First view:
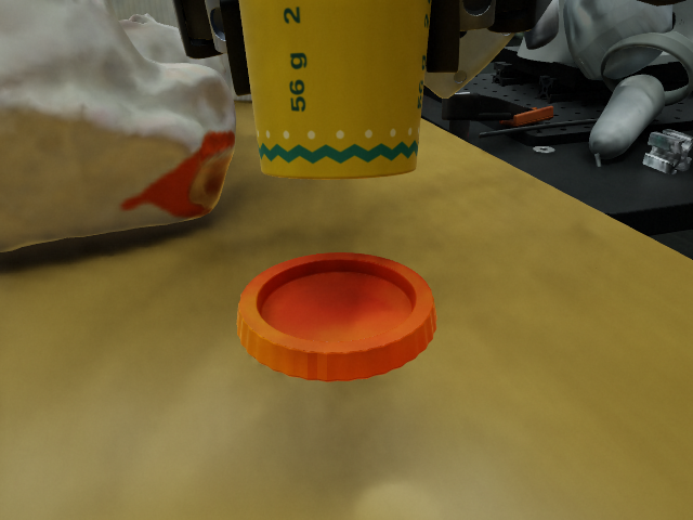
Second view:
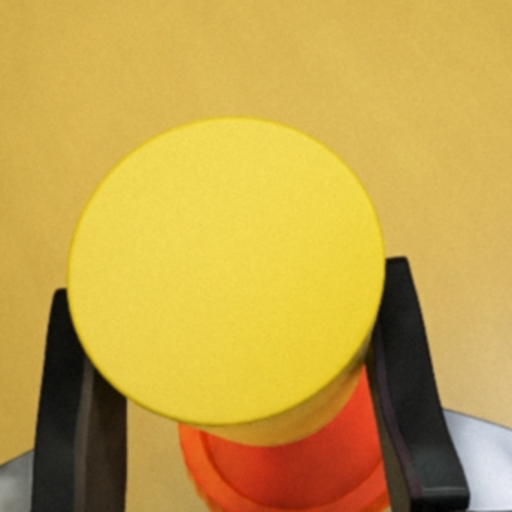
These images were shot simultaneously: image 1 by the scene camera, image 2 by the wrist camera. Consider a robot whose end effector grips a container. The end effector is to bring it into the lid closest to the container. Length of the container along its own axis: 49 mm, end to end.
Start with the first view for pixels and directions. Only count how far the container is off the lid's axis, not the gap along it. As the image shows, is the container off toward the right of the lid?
Yes
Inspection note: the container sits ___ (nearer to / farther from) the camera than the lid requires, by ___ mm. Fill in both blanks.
Farther from, 0.7 mm
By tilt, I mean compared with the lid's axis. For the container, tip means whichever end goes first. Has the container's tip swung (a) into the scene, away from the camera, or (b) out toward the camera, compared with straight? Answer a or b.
b
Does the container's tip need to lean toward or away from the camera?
It needs to lean away from the camera.
